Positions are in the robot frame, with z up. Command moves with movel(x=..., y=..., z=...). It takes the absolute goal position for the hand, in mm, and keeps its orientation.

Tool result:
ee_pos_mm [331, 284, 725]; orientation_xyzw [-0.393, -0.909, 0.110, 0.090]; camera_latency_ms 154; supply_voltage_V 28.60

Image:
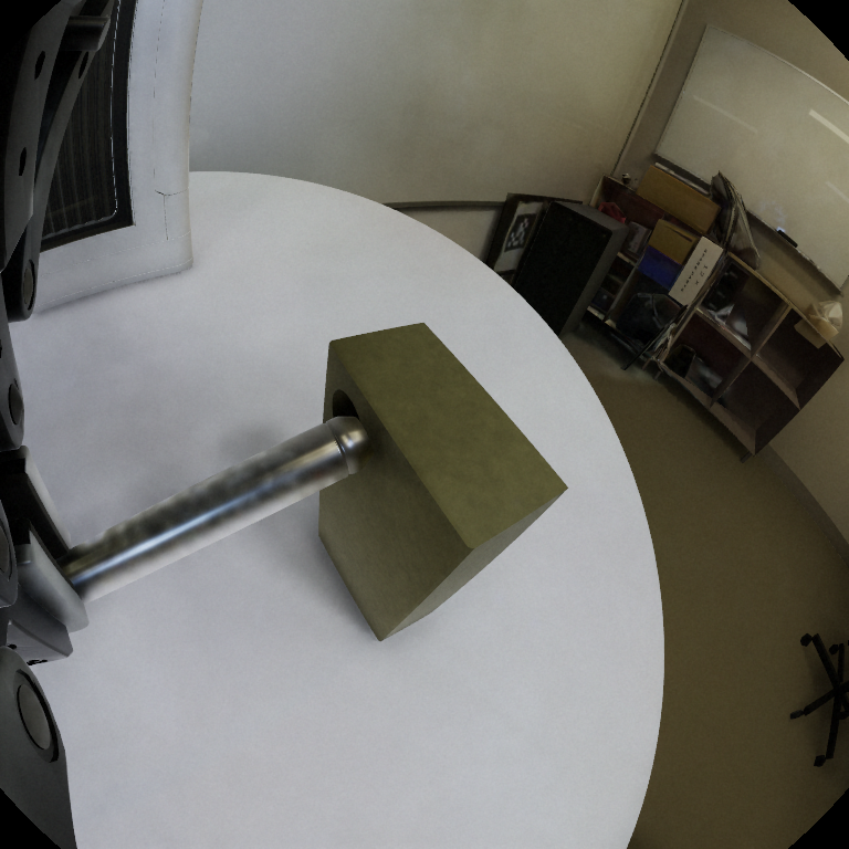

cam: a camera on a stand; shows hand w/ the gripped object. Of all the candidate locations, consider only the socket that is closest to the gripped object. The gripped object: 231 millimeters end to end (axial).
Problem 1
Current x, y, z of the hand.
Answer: [331, 284, 725]
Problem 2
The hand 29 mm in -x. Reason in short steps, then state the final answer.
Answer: Now at [331, 284, 725]
Move by [-29, 0, 0]
x: 331 - 29 = 302
y: 284 + 0 = 284
z: 725 + 0 = 725
Final answer: movel(x=302, y=284, z=725)
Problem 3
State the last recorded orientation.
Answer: [-0.393, -0.909, 0.110, 0.090]
